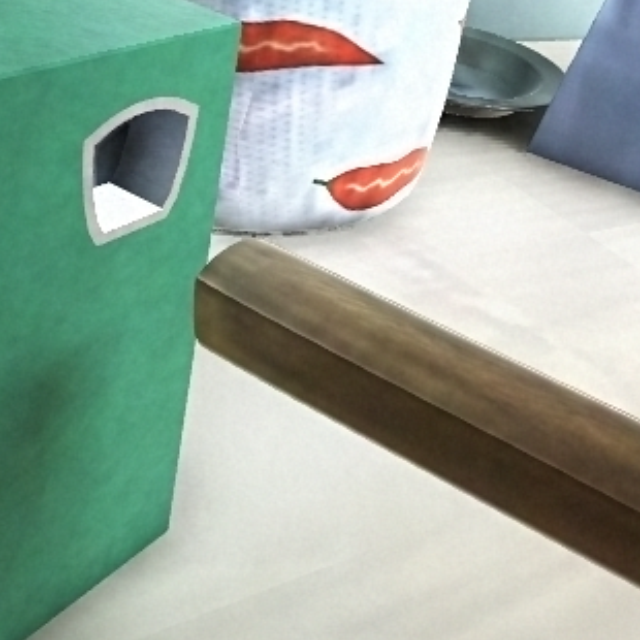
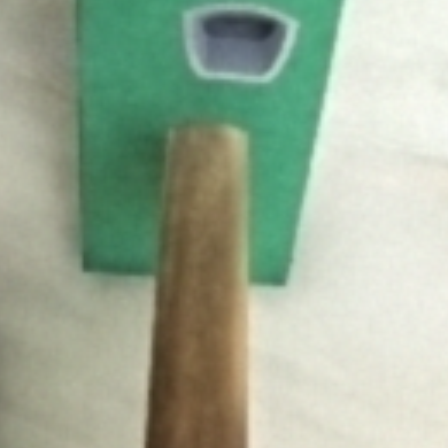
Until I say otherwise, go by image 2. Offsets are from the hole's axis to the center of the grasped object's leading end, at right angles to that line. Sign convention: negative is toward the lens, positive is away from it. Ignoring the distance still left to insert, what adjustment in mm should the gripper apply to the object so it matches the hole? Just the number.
-7.4
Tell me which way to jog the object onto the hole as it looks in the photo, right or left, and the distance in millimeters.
Right, 4.7 millimeters
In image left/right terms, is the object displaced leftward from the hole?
Yes
